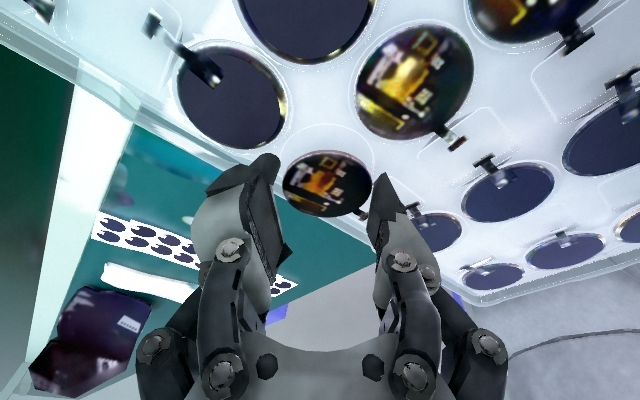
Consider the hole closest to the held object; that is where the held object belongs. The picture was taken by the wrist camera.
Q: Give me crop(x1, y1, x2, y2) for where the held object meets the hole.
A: crop(220, 80, 380, 240)
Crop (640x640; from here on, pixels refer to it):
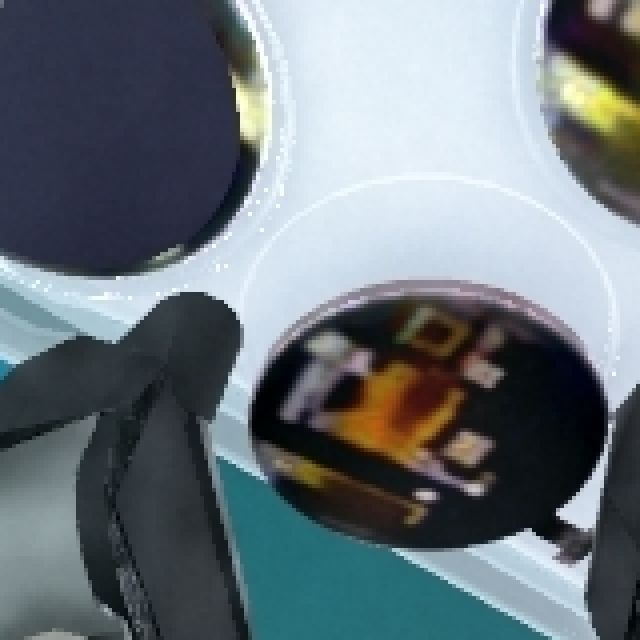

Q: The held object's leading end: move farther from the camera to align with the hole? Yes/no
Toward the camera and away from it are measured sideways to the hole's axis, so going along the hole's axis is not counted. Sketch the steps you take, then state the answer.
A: Leading end at [427, 422], hole at [426, 351]
Gap along the axis ≈ 6.6 mm
Pushed straight in, it lands at [427, 388]
Its miss has a component of 36.4 px farther from the camera
Scale that way ≈ 5.87 px/mm
Offset = 36.4 / 5.87 = 6.2 mm
Final answer: no

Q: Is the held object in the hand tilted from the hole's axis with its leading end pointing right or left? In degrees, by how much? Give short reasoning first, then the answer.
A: Leading end at [427, 422]
10 mm back along its center line: [428, 479]
If it were straight, that would be at [426, 478]
The difference has a component of 1.3 px right
At about 8.2 px/mm, that's 1.3 / 8.2 = 0.2 mm
Its back end leans asin(0.2 / 10) = 1° that way, so its leading end points left
Final answer: left, 1°

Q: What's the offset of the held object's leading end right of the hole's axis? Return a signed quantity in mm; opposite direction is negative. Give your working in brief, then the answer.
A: Leading end at [427, 422], hole at [426, 351]
Gap along the axis ≈ 6.6 mm
Pushed straight in, it lands at [427, 388]
Its miss has a component of 2.2 px right
Scale that way ≈ 7.64 px/mm
Offset = 2.2 / 7.64 = 0.3 mm
Final answer: 0.3
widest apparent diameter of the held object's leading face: 359 px
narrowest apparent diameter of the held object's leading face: 259 px
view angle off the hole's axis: 39°
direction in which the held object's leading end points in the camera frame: [0.01, -0.73, 0.68]
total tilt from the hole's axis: 1°
